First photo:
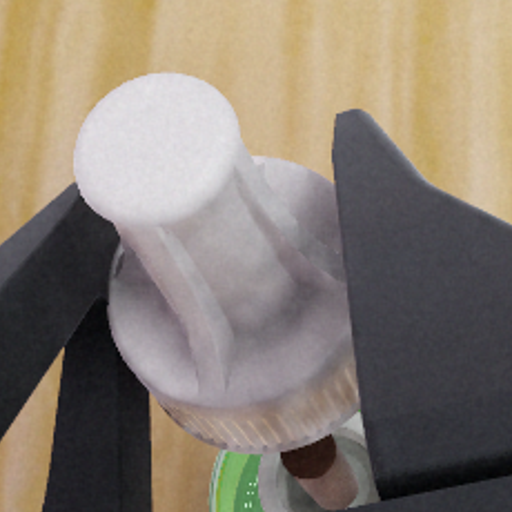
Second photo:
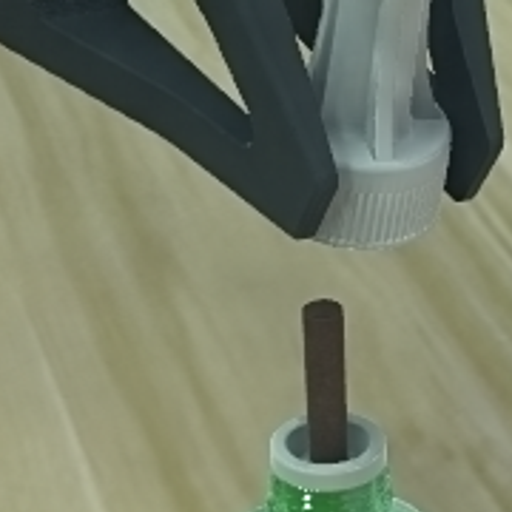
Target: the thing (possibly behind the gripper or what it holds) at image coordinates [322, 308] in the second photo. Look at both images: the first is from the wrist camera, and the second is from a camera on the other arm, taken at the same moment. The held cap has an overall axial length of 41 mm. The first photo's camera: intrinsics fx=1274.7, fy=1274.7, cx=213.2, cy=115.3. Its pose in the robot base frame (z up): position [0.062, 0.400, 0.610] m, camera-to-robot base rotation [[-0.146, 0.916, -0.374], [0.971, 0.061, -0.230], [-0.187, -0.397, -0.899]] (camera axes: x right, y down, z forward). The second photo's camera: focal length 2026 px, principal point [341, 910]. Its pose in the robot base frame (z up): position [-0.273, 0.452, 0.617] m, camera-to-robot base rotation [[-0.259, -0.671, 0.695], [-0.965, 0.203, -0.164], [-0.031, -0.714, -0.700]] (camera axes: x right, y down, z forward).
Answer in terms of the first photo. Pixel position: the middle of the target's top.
[307, 449]
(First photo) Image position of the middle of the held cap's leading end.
[267, 325]
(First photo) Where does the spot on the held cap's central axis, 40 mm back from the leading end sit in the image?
[153, 145]
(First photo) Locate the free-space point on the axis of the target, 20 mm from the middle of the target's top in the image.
[285, 420]
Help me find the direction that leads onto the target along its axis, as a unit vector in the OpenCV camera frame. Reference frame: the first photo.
[0.19, 0.40, 0.90]
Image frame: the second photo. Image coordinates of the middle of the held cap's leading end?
[349, 198]
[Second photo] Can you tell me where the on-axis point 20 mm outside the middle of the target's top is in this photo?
[317, 196]
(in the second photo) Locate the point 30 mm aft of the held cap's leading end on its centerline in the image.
[375, 16]
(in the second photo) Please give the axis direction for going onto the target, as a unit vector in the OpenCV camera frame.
[0.03, 0.71, 0.70]
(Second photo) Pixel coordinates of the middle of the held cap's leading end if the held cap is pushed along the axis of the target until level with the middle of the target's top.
[353, 332]
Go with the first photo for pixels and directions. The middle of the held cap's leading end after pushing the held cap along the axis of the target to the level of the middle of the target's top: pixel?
[294, 371]
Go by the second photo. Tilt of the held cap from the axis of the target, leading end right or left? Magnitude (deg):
Left, 9°
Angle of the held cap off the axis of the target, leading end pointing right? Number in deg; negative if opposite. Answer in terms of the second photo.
-9
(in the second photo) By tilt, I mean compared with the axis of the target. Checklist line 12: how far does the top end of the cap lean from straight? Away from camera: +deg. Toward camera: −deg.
-6°
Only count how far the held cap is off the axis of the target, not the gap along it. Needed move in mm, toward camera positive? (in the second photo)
-8.7 mm
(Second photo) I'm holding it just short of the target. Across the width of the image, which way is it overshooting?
To the right.
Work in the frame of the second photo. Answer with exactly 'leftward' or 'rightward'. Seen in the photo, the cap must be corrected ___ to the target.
leftward
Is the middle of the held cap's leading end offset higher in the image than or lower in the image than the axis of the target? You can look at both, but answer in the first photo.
Higher
